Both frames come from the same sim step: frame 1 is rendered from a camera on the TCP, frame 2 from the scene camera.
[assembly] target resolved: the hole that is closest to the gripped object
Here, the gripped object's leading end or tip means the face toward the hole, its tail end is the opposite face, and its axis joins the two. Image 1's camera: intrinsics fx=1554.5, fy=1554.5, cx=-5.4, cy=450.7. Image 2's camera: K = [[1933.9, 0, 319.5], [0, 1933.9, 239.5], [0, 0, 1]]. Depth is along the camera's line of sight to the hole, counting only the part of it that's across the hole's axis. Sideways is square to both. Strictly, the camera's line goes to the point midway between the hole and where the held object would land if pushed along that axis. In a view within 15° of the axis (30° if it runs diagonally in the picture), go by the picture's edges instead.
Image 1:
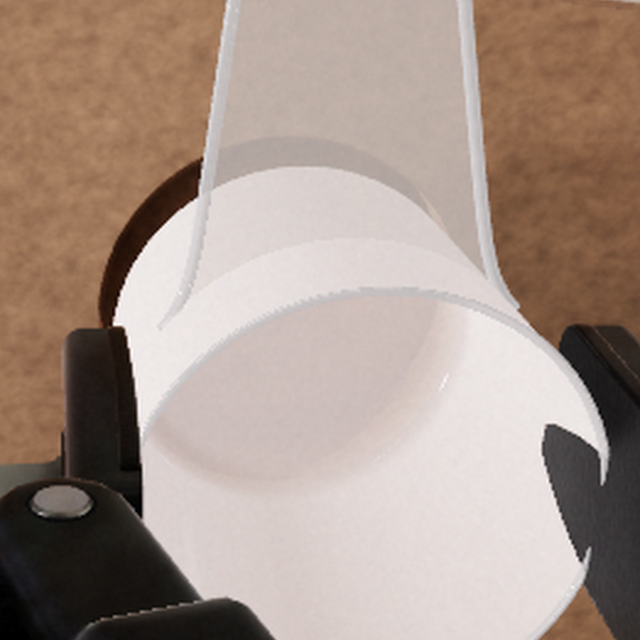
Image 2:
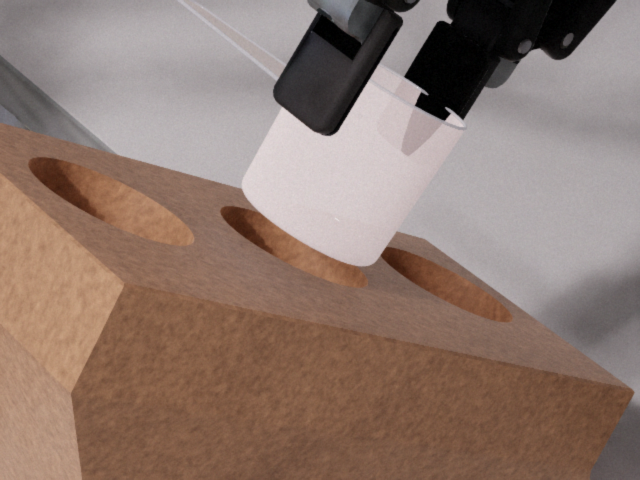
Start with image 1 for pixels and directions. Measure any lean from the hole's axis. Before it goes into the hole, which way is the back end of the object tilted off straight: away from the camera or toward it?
The back end is tilted 4° away from the camera.
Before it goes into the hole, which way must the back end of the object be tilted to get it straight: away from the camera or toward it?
The back end must be tilted 4° toward the camera.
